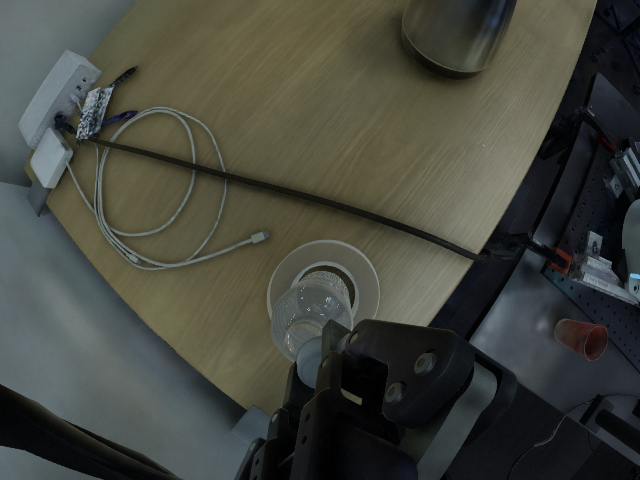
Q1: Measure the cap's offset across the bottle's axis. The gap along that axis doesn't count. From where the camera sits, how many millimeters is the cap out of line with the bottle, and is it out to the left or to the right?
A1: 13 mm, to the right
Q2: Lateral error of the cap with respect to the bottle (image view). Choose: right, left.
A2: Right
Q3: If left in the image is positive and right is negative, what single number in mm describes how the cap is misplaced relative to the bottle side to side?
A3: -13 mm
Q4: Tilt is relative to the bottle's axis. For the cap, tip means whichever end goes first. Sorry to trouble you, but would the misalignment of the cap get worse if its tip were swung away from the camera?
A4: No
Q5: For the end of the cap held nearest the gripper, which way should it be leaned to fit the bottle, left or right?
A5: left
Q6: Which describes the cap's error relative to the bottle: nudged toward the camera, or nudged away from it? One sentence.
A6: It's nudged toward the camera.
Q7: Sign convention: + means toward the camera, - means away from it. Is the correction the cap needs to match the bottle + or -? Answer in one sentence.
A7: The correction is -.
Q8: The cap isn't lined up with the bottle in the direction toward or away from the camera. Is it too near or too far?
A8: Too near
